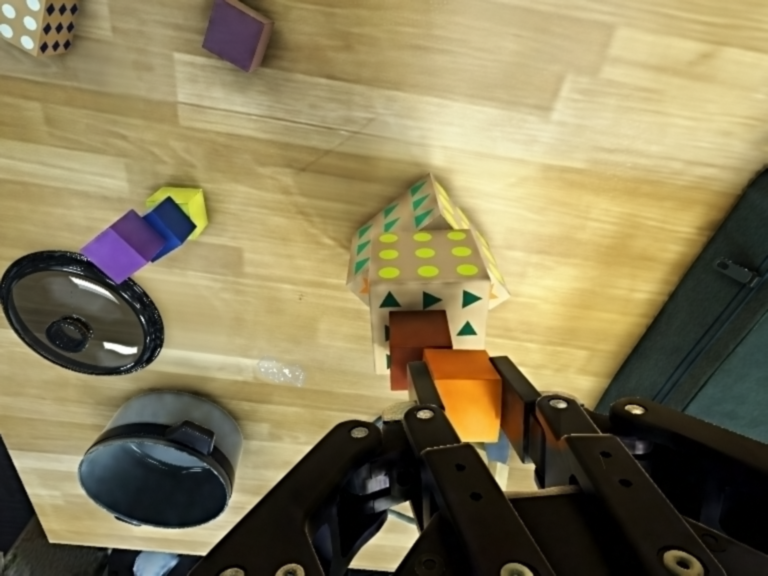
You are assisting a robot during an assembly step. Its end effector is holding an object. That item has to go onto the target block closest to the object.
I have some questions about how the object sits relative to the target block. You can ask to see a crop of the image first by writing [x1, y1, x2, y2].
[390, 280, 620, 510]
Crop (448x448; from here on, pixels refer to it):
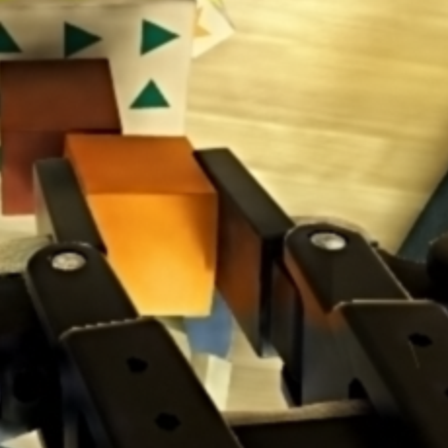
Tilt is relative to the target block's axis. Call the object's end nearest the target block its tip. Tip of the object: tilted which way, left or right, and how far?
6° to the left
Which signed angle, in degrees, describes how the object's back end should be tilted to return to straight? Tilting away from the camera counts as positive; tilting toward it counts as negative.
+16°
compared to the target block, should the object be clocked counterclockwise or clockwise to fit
counterclockwise
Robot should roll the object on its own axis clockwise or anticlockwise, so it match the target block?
anticlockwise
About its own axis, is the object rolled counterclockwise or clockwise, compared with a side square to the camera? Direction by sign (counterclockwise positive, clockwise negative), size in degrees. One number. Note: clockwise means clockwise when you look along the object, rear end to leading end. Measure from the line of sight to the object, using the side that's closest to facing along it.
-26
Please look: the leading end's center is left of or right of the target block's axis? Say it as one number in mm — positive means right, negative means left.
12.2
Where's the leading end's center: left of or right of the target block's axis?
Right
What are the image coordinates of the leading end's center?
[120, 189]
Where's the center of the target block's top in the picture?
[59, 174]
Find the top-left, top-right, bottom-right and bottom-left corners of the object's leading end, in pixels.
[64, 132], [186, 134], [174, 244], [56, 243]
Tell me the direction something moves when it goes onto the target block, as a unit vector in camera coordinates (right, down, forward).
[0.00, -0.54, 0.84]
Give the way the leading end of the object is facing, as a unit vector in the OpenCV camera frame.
[-0.06, -0.28, 0.96]
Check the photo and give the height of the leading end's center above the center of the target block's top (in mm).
4.9 mm
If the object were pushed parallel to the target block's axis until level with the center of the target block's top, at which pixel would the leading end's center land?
[117, 173]
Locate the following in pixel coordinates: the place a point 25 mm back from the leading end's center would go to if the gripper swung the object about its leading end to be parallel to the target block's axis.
[138, 286]
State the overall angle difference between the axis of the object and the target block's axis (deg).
17°
